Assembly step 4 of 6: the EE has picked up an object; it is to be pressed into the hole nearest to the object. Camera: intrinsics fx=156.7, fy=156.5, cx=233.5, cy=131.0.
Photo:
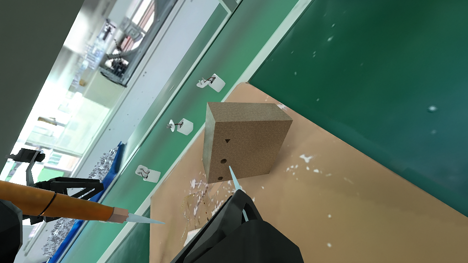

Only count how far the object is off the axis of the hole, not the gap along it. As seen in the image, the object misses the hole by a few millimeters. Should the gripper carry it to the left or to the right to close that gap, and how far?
To the left, 3.9 mm
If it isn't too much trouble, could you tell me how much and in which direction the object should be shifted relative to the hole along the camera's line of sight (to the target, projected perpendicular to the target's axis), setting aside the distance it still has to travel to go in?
7.1 mm toward the camera
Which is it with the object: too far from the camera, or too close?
Too far from the camera, 7.1 mm.
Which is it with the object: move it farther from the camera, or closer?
Move it closer to the camera, 7.1 mm.
